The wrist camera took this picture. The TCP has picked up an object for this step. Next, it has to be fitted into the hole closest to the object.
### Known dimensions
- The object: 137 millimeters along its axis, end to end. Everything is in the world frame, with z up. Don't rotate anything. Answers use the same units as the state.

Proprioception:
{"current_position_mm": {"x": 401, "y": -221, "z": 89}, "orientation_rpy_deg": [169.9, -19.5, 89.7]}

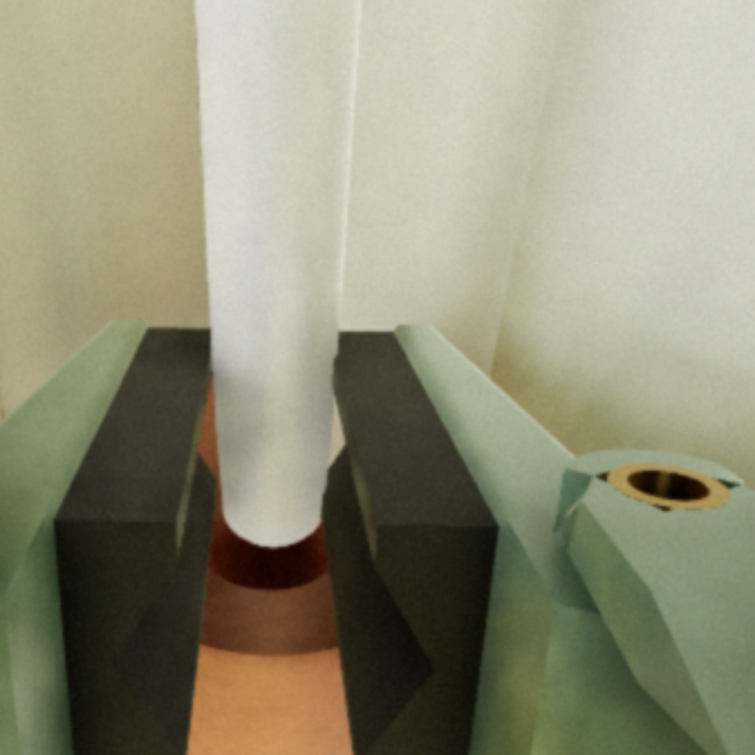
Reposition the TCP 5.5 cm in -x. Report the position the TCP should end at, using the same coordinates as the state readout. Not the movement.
{"x": 346, "y": -221, "z": 89}
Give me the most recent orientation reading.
[169.9, -19.5, 89.7]
